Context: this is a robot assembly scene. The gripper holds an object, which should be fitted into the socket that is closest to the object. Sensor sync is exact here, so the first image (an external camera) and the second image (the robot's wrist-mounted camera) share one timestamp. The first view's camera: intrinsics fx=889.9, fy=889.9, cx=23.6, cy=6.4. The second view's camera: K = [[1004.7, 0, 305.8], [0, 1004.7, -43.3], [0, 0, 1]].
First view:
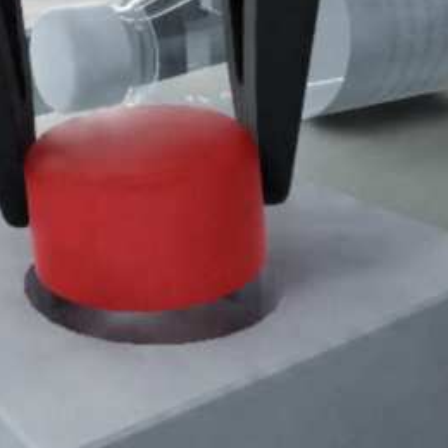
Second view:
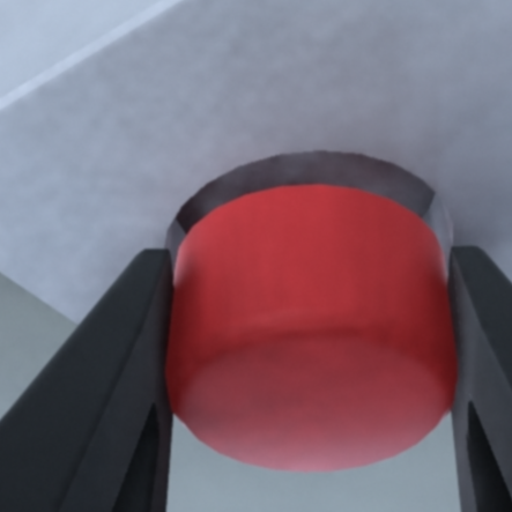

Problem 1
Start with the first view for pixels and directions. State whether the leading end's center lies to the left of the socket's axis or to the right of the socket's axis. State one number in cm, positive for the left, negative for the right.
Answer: 0.02
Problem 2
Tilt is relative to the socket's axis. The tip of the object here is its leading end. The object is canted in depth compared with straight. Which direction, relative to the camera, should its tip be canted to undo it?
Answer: Toward the camera
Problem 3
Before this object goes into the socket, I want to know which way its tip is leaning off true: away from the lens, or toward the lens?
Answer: Away from the lens
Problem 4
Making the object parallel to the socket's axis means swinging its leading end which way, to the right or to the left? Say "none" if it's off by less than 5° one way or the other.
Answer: none
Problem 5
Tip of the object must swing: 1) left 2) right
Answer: 1
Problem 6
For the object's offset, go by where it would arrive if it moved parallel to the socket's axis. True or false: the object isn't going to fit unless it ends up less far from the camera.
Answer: True
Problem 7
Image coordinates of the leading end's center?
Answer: [148, 251]
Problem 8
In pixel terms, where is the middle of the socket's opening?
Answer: [151, 277]
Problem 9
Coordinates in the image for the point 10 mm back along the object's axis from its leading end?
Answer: [141, 179]
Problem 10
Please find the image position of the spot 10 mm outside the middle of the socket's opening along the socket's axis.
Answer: [148, 204]
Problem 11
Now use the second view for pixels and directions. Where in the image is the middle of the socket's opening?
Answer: [309, 251]
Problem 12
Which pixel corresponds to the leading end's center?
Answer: [310, 272]
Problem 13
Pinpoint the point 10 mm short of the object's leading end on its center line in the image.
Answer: [311, 354]
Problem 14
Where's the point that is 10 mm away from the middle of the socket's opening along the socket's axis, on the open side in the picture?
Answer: [316, 328]
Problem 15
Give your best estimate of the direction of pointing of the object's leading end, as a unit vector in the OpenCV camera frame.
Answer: [-0.01, -0.61, 0.79]
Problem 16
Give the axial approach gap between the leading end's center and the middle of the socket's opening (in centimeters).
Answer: 0.33
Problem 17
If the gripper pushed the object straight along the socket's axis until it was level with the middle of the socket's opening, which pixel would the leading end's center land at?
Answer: [308, 248]
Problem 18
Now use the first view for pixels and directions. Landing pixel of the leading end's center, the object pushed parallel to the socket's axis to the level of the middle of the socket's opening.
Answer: [149, 275]
